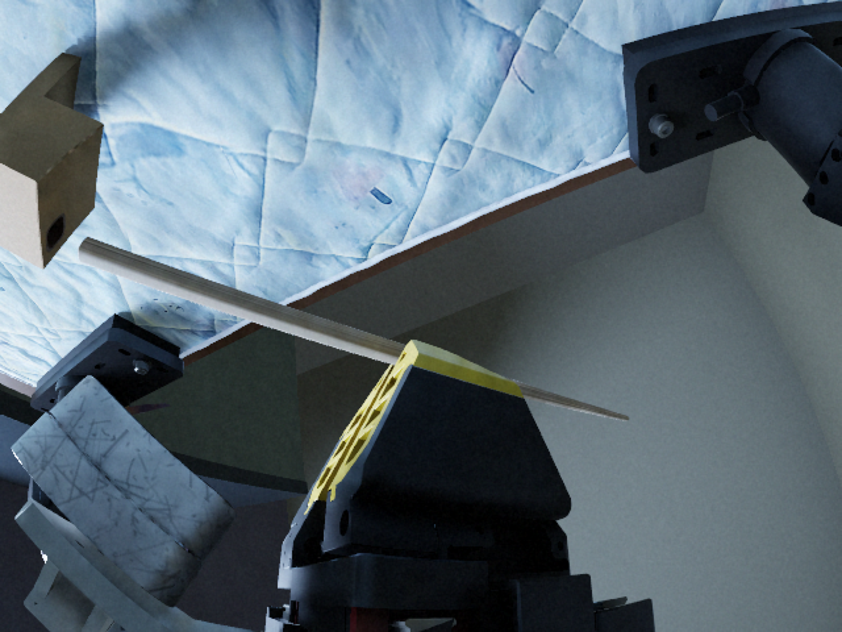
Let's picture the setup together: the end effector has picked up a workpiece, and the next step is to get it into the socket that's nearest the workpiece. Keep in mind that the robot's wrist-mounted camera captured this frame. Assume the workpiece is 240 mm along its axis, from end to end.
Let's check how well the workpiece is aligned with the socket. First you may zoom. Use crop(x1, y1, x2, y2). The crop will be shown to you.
crop(10, 170, 160, 320)
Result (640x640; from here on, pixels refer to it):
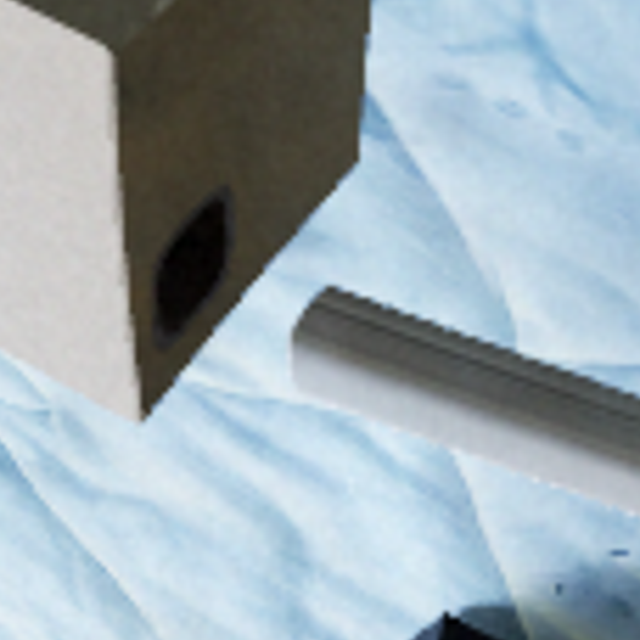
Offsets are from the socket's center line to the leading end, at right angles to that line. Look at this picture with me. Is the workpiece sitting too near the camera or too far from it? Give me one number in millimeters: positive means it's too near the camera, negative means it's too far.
+4 mm
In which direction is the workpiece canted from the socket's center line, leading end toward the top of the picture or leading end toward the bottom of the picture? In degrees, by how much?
Down, 5 degrees
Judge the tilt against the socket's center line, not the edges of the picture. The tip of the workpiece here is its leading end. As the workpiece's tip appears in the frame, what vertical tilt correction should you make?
Tip tilted up
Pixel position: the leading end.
(306, 336)
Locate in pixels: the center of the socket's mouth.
(192, 267)
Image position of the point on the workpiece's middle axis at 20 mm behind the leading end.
(523, 414)
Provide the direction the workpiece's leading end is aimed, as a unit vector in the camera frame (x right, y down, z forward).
[-0.88, -0.30, -0.37]
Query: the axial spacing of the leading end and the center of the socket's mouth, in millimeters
14 mm
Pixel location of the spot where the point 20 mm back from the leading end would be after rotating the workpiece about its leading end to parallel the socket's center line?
(517, 441)
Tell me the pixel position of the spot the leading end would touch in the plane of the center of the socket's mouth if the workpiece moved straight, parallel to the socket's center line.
(169, 264)
